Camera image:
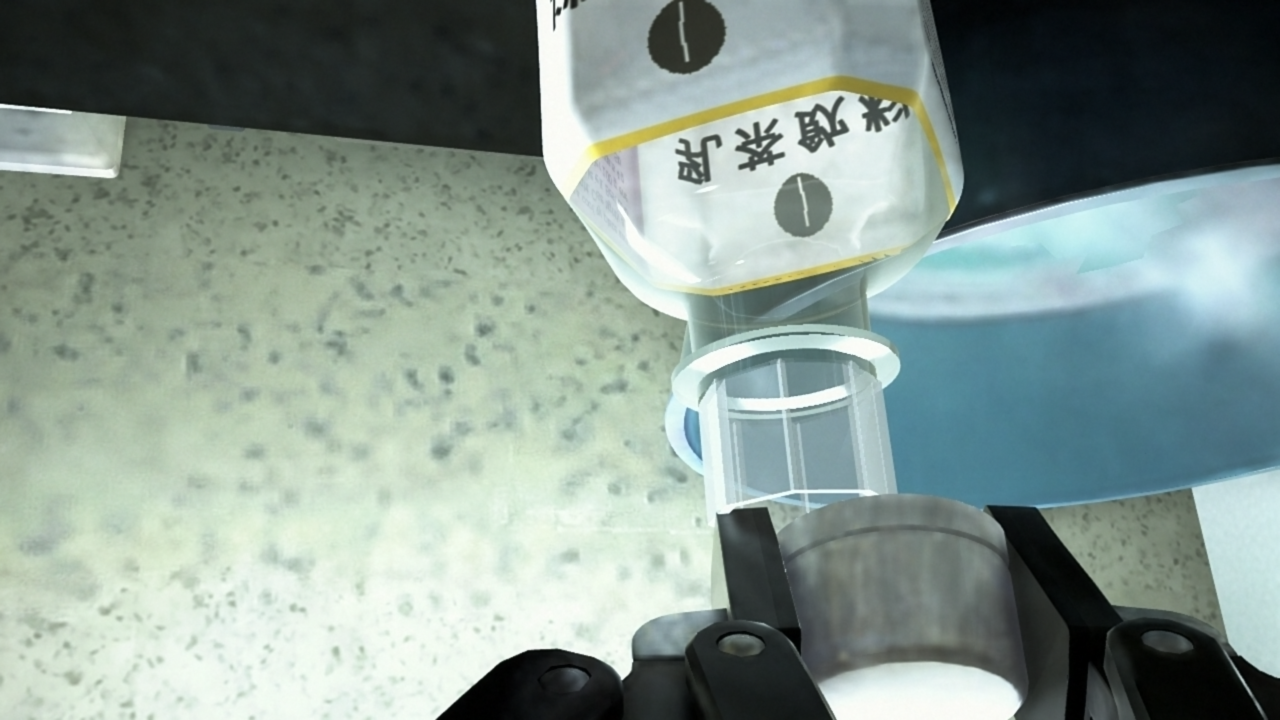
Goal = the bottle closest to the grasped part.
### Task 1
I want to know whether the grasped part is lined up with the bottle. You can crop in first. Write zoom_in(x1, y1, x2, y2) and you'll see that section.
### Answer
zoom_in(690, 200, 1210, 720)
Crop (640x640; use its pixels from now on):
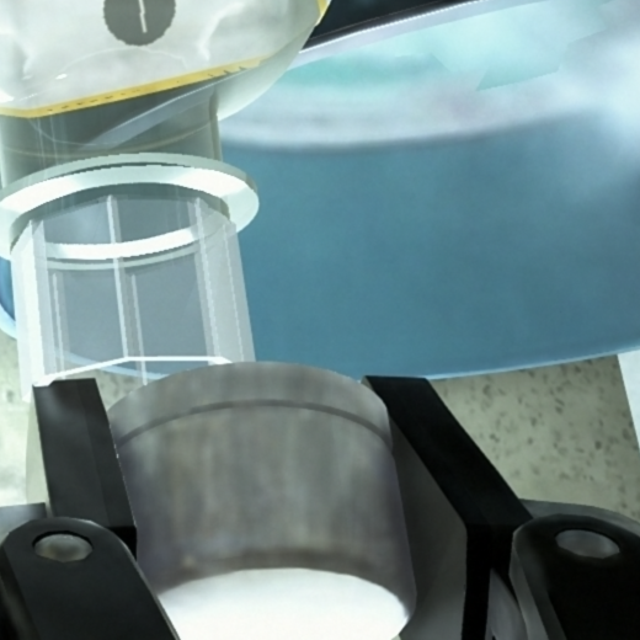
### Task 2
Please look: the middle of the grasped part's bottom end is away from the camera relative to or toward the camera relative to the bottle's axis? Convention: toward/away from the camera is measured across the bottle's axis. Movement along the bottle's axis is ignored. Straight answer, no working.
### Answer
Toward
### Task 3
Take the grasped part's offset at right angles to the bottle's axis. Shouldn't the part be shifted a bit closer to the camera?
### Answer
No
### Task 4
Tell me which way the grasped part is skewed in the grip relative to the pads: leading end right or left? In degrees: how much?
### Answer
Right, 1 deg
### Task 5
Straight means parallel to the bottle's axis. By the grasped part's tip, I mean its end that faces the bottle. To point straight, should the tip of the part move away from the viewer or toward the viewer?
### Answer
toward
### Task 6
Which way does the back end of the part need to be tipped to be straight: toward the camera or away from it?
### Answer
The back end needs to be tipped away from the camera.
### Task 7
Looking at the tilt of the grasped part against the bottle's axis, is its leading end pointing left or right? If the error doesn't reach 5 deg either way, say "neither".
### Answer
neither
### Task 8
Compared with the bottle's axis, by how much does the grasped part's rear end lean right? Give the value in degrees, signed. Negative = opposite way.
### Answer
-1
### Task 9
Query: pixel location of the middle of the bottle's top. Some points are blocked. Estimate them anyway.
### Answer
(138, 388)
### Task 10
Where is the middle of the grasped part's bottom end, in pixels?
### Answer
(238, 429)
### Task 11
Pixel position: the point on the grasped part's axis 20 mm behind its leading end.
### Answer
(260, 607)
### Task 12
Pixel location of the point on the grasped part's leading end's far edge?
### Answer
(241, 489)
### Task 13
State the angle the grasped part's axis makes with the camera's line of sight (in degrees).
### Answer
64 deg
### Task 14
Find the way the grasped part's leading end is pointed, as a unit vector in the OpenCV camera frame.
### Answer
[0.01, -0.82, 0.58]
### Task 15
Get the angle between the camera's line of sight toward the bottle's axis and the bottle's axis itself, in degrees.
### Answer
76 deg
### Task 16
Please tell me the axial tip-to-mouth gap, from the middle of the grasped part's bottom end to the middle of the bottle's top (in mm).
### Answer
6.4 mm
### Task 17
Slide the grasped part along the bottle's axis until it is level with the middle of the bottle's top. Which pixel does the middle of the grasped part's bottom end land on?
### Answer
(230, 372)
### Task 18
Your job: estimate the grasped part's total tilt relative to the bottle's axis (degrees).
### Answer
13 deg
